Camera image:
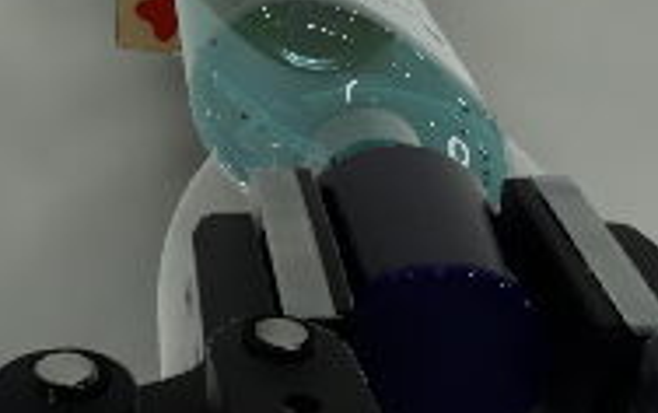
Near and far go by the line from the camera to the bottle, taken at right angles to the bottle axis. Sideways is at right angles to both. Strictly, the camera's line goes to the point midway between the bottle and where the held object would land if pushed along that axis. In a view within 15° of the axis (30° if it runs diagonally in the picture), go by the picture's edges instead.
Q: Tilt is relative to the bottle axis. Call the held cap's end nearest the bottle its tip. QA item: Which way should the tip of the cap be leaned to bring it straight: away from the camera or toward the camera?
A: The tip should be leaned 4° away from the camera.
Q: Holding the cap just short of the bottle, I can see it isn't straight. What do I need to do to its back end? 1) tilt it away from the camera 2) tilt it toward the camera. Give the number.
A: 2
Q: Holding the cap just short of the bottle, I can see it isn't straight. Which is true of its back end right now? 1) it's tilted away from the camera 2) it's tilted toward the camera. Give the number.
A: 1
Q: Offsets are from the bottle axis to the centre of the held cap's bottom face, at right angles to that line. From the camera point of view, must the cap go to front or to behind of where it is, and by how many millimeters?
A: To behind, 1 mm
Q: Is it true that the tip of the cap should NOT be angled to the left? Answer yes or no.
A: no
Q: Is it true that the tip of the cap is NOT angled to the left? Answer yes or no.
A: yes
